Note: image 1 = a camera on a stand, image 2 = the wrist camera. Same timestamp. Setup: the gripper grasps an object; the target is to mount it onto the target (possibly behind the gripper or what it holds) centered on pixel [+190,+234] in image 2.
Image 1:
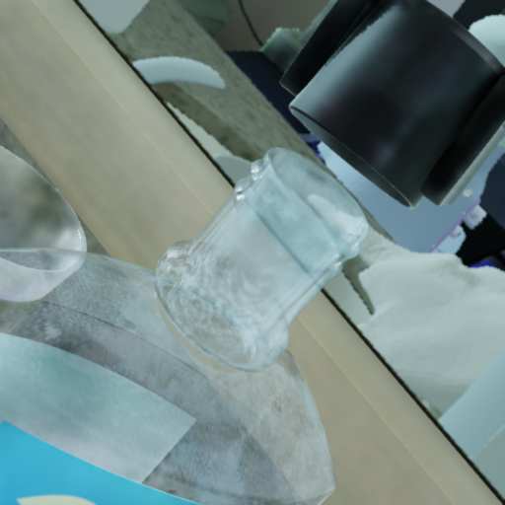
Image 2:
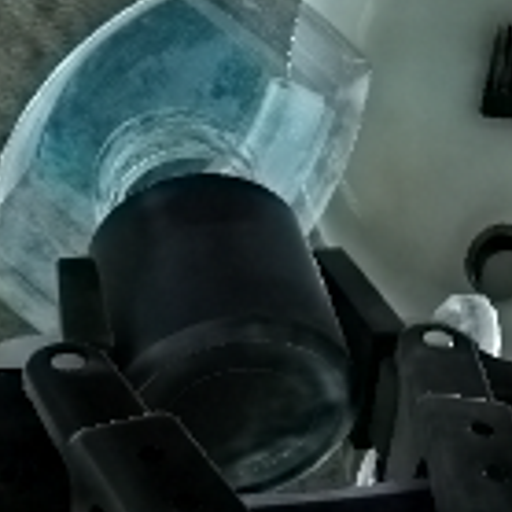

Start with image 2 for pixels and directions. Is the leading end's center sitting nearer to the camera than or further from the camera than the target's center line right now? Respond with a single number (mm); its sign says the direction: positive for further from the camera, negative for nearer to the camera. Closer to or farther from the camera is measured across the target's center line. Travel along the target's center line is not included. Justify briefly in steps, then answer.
Image 2: leading end at [196, 265], target at [190, 234]
Image 1: leading end at [350, 158], target at [320, 191]
Let g be the gap along the axis, d the offset away from image 2's camera, and s the offset to the right in image 2
s ≈ -0.6 mm
In image 2 it looks 5.8 mm out along the axis: 0.25 g + 0.97 d + 0.01 s = 5.8
In image 1 it looks 11.6 mm out along the axis: 0.95 g + 0.31 d - 0.03 s = 11.6
Solving: g = 11.2 mm, d = 3.1 mm
So: 3.1

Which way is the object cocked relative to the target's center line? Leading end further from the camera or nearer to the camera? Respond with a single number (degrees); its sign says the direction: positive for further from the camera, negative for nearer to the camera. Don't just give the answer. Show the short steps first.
Leading end at [196, 265]
30 mm back along its center line: [224, 372]
If it were straight, that would be at [211, 316]
The difference has a component of 61.8 px further from the camera
At about 5.73 px/mm, that's 61.8 / 5.73 = 10.8 mm
Its back end leans asin(10.8 / 30) = 21° that way, so its leading end points nearer to the camera
So: -21
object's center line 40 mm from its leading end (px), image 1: [447, 41]
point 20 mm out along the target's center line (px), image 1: [368, 136]
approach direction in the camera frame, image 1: [-0.61, 0.70, 0.37]
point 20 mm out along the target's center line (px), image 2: [199, 261]
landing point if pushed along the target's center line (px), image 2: [192, 250]
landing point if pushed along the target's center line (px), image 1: [323, 189]
